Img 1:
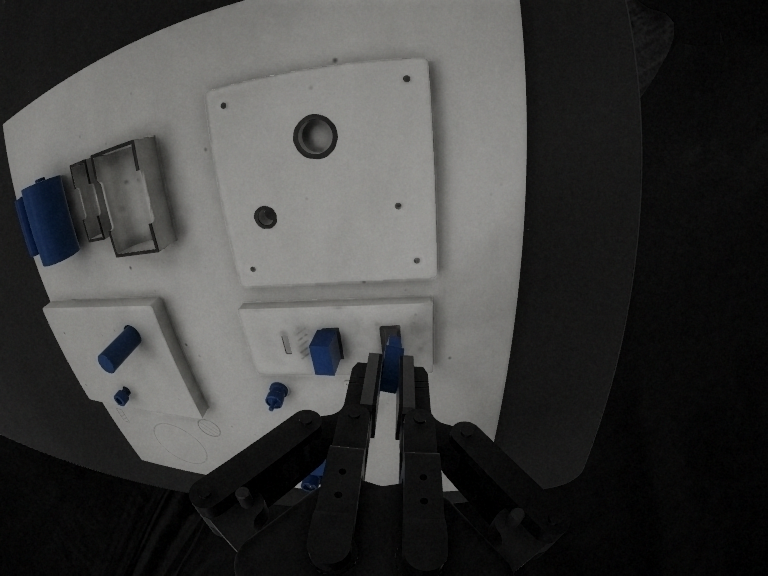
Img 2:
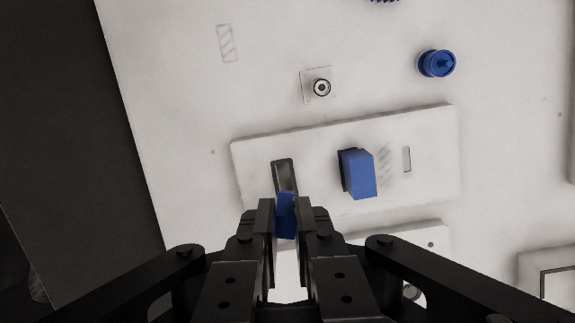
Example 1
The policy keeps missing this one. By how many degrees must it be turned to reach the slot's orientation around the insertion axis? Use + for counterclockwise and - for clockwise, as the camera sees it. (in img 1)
16°
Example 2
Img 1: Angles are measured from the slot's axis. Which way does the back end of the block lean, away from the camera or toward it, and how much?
Away from the camera, 5 degrees.
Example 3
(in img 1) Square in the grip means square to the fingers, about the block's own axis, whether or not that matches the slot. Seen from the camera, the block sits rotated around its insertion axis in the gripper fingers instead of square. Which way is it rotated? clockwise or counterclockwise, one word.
clockwise
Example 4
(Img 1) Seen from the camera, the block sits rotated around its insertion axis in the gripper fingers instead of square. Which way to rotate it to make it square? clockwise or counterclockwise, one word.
counterclockwise
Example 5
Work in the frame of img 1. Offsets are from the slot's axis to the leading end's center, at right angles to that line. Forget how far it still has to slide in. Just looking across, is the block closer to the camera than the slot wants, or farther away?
closer
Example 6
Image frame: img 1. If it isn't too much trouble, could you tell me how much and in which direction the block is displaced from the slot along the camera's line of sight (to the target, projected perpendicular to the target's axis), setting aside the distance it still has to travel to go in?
8.5 mm toward the camera
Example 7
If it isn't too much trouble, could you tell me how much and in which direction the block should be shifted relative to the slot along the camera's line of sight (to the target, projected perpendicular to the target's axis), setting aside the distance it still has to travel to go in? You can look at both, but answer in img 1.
8.5 mm away from the camera
